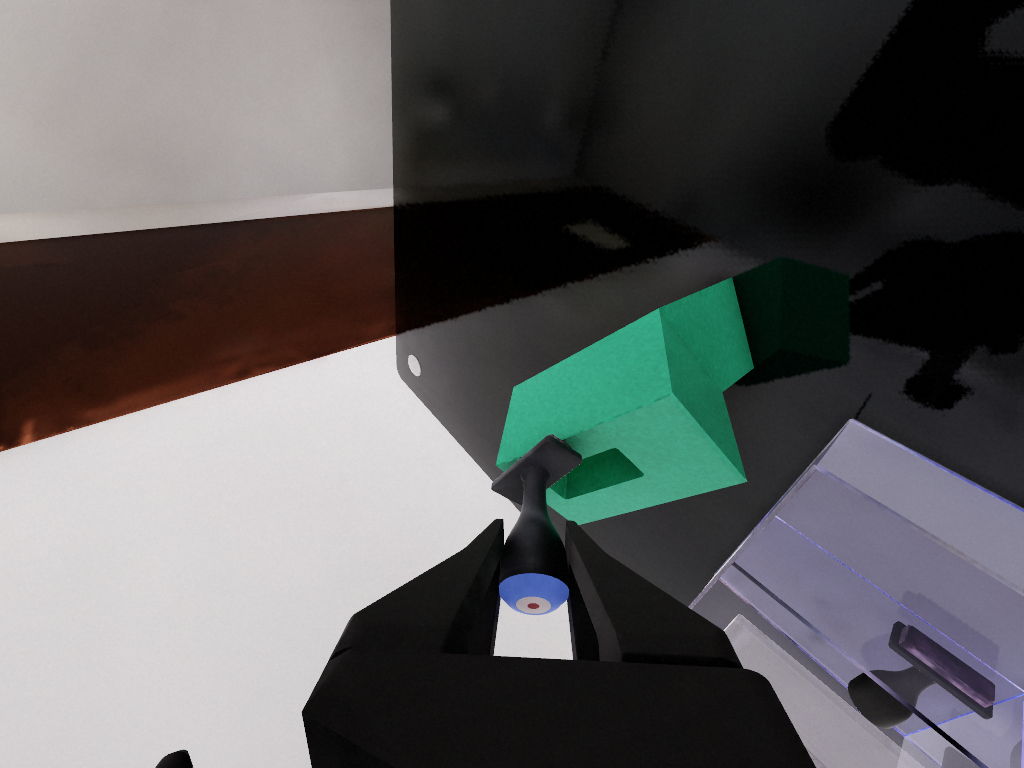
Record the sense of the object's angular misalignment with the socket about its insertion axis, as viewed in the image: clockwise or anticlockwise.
anticlockwise
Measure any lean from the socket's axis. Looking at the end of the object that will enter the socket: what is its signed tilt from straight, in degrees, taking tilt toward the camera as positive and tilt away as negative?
-8°
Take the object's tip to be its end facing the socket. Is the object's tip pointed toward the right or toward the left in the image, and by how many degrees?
Toward the left, 6°
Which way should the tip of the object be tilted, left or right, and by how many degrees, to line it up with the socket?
Right, 6 degrees
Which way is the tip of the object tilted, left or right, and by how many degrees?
Left, 6 degrees
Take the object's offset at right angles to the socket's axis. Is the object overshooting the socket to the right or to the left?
left
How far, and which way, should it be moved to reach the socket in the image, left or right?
23.4 mm right
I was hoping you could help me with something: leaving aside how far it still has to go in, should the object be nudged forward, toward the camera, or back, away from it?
back
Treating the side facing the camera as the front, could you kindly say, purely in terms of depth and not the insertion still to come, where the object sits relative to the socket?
In front of it
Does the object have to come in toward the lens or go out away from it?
out
